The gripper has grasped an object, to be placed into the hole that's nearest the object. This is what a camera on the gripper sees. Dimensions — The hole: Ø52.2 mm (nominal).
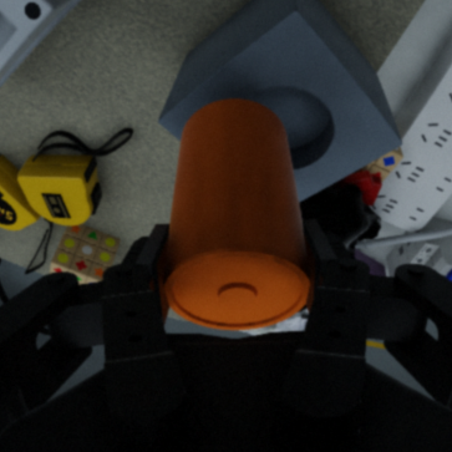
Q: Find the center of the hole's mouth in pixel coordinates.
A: [282, 131]
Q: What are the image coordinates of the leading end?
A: [234, 143]
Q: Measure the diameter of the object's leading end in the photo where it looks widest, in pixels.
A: 106 px
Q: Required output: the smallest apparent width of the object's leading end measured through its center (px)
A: 84 px
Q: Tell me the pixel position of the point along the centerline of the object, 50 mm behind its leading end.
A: [236, 225]
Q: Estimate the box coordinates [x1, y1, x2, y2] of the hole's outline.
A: [230, 87, 334, 170]
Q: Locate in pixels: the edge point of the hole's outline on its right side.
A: [333, 136]
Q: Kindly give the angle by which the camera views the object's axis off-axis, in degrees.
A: 37°
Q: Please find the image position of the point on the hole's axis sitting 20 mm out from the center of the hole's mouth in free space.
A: [282, 156]
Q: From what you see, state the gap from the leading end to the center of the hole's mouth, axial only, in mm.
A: 21.6 mm
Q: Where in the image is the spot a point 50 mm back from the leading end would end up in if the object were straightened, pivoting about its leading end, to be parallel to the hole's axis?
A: [221, 225]
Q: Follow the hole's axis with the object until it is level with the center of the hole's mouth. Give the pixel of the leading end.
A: [238, 117]
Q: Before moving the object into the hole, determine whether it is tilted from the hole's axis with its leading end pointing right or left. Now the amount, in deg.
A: left, 6°
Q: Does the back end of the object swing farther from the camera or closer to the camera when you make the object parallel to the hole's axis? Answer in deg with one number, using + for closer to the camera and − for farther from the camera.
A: 0
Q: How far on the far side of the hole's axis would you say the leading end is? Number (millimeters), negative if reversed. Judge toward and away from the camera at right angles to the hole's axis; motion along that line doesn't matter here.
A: -6.8
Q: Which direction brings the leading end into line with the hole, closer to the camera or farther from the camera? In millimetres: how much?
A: farther, 6.8 mm
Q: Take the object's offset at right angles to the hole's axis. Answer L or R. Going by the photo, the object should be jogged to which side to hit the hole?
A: R
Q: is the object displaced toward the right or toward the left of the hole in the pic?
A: toward the left
